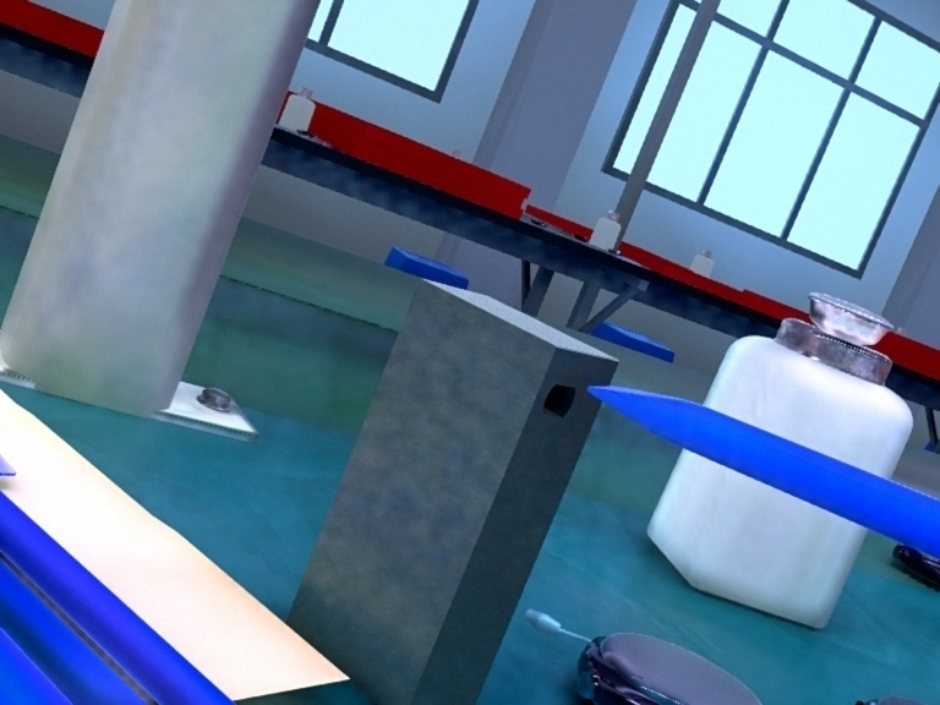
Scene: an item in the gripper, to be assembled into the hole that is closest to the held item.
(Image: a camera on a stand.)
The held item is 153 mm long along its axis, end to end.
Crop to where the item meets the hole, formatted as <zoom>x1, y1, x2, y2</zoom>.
<zoom>480, 290, 710, 520</zoom>
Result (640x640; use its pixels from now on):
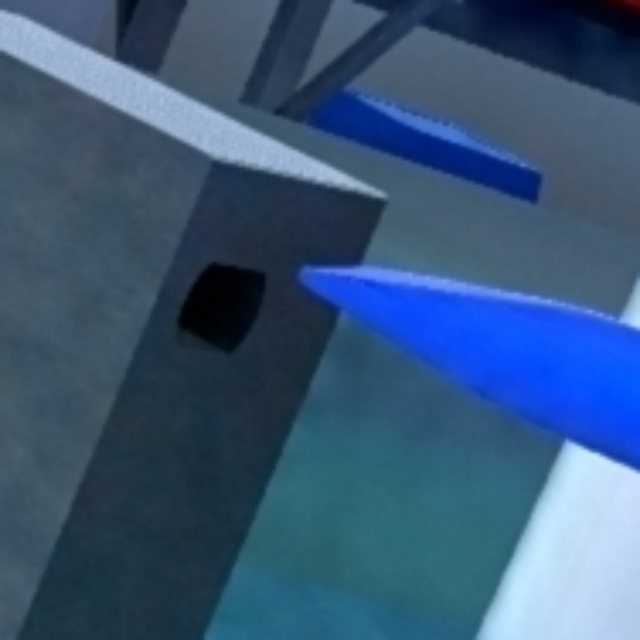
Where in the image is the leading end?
[333, 272]
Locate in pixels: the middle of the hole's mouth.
[221, 309]
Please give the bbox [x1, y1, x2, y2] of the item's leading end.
[292, 262, 373, 281]
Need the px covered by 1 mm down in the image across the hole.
14.4
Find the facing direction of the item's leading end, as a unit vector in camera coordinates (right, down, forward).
[-0.68, -0.30, 0.67]
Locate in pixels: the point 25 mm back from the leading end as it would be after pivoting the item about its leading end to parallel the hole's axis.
[635, 427]
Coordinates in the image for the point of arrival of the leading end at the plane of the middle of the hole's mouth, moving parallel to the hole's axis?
[240, 224]
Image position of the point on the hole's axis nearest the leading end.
[313, 358]
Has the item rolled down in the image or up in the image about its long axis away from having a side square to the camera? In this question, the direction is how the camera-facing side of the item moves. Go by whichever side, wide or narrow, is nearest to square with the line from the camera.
down
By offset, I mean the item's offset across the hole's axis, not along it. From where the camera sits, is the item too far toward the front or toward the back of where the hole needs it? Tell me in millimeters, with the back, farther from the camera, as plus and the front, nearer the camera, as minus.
-2.9 mm
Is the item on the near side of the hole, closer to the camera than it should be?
Yes
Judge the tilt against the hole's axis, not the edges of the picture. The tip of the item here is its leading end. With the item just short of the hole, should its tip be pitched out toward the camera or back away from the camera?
Out toward the camera
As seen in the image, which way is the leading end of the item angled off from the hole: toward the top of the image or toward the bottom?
bottom
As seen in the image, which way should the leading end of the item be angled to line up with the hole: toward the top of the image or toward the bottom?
top
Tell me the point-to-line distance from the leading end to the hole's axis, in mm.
6.5 mm
